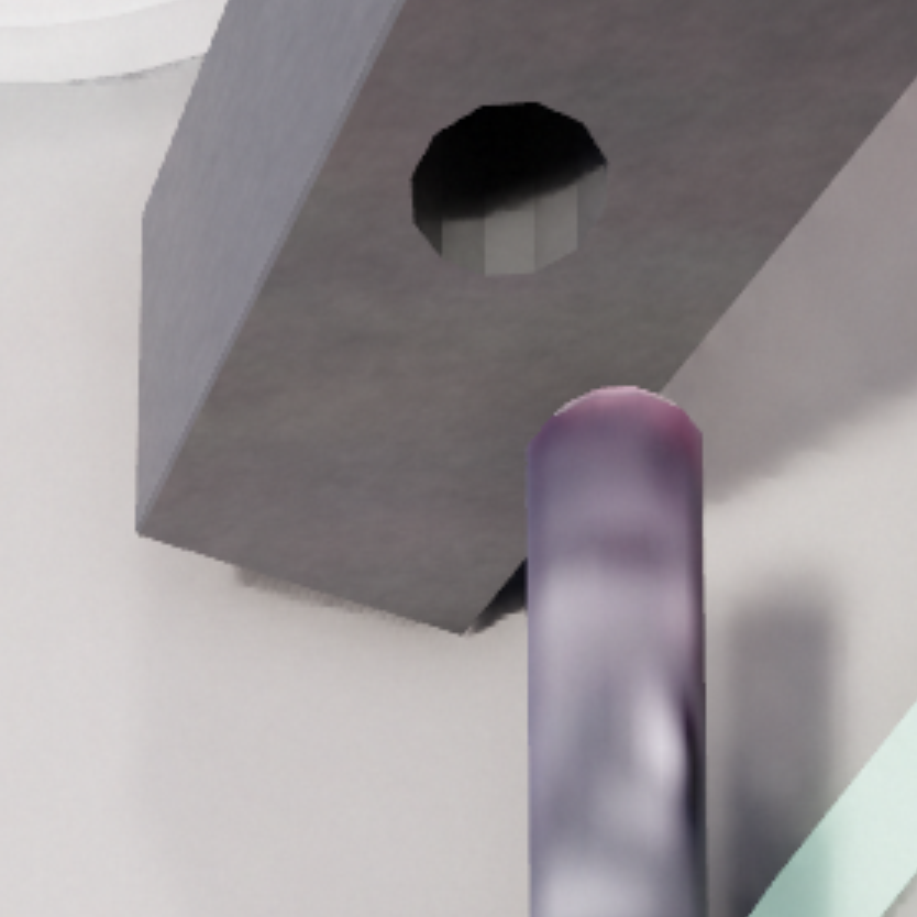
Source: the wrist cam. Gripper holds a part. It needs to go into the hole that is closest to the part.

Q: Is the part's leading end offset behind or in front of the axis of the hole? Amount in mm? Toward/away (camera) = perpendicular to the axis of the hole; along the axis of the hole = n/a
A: 0.5 mm in front
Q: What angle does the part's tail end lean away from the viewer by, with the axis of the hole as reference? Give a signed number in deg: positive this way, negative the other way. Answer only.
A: 6
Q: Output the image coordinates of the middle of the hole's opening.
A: (509, 193)
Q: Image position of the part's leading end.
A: (614, 426)
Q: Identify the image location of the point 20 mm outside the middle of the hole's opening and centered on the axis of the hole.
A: (512, 474)
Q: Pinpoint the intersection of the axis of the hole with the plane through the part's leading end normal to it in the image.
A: (511, 440)
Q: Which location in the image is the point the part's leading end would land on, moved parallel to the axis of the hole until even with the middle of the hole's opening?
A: (610, 177)
